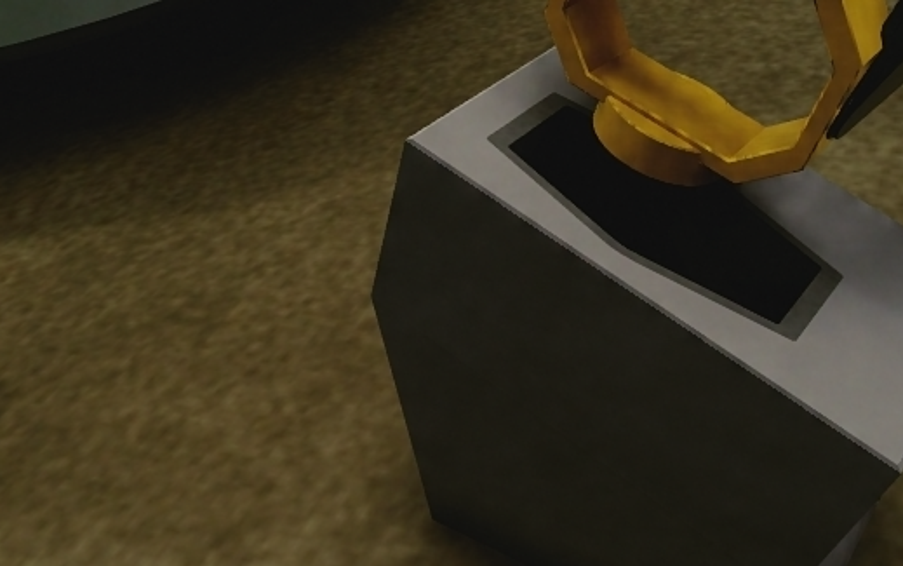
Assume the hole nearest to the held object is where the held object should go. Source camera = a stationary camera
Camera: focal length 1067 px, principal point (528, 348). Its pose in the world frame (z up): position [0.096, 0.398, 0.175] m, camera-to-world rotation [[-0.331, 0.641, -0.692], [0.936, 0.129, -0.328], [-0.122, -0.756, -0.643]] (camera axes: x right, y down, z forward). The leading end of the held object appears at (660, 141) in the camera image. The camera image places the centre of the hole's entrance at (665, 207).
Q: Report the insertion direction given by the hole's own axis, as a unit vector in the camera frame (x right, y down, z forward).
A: [-0.26, 0.64, 0.72]

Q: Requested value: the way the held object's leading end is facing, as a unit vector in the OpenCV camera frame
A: [-0.29, 0.69, 0.67]

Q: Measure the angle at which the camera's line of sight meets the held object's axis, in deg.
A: 61 deg

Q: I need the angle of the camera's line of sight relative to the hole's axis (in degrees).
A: 54 deg

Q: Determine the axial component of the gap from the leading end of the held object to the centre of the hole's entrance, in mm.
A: 3 mm

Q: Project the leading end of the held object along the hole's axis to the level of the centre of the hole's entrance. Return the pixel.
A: (653, 156)

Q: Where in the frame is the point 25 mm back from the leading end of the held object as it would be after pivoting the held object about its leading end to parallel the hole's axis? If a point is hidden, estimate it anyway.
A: (717, 11)

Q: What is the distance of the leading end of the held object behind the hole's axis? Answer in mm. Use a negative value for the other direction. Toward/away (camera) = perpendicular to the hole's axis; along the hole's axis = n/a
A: 12

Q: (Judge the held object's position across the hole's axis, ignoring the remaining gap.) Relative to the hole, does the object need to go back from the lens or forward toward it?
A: Forward toward the lens, 12 mm.

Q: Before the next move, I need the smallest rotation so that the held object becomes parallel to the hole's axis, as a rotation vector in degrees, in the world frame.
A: [0, 4, -2]

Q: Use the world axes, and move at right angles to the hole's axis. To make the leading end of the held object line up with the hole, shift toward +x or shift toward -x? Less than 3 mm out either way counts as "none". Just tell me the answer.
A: +x

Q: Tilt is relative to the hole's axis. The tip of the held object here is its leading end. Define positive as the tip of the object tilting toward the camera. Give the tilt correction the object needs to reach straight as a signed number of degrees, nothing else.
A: -4

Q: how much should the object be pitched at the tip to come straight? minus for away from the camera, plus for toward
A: -4°

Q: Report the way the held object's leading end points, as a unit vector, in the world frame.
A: [0.07, -0.40, -0.91]

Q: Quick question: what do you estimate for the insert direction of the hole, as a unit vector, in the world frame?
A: [0.00, -0.39, -0.92]
